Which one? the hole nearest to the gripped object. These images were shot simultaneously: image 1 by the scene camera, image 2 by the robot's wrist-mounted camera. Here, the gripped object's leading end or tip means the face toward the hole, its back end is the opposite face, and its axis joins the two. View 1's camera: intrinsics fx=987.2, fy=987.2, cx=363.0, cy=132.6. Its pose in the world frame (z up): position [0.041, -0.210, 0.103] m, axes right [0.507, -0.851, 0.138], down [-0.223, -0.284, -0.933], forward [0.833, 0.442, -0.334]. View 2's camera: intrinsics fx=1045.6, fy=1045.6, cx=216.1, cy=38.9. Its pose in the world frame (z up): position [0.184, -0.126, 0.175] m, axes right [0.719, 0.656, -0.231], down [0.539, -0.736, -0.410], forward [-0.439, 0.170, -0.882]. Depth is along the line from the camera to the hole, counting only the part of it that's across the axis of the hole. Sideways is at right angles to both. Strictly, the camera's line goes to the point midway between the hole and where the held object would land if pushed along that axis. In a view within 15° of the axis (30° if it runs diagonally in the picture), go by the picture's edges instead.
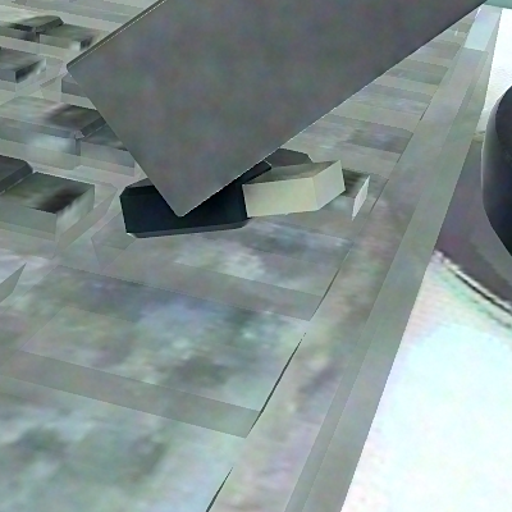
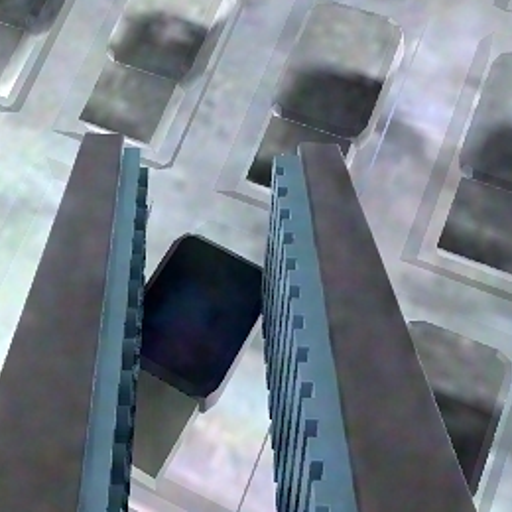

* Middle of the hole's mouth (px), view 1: (227, 239)
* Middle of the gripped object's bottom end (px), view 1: (236, 219)
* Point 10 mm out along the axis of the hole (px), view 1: (233, 176)
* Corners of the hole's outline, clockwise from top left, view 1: (86, 241), (145, 191), (356, 238), (324, 297)
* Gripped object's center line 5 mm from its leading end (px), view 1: (230, 184)
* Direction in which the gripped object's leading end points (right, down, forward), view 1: [0.16, 0.98, 0.12]
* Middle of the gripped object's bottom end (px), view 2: (174, 364)
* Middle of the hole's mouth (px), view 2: (215, 364)
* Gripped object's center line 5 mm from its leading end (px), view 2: (174, 348)
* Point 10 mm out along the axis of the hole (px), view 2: (196, 353)
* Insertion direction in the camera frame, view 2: [0.23, 0.41, 0.88]
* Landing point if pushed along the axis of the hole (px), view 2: (184, 369)
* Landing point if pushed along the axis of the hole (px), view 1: (233, 253)
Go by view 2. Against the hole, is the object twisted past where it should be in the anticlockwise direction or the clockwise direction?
clockwise
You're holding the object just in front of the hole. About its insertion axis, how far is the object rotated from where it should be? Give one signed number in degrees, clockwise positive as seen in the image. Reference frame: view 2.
+4°
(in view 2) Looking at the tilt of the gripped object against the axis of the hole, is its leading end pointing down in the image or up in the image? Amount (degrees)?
Down, 20°
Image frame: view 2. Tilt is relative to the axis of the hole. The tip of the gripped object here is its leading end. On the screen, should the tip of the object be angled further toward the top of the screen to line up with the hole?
Yes
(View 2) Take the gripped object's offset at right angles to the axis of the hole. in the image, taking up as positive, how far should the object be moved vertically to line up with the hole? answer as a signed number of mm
+2 mm
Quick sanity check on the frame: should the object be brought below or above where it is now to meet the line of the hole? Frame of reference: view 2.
Above
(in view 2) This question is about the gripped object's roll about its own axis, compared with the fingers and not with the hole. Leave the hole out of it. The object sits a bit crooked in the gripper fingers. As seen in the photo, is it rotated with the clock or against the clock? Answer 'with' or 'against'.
with
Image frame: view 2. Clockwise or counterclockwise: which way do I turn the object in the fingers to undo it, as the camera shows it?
counterclockwise
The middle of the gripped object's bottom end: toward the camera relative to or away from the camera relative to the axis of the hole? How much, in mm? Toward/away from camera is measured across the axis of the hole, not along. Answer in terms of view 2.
Away, 3 mm
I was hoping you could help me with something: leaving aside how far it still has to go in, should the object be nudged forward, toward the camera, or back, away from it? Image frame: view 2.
forward
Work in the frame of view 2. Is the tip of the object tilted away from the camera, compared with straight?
Yes
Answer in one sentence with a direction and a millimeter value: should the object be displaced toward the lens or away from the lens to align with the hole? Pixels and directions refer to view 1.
It should be displaced 4 mm away from the lens.
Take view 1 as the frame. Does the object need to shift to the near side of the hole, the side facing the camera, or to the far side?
far
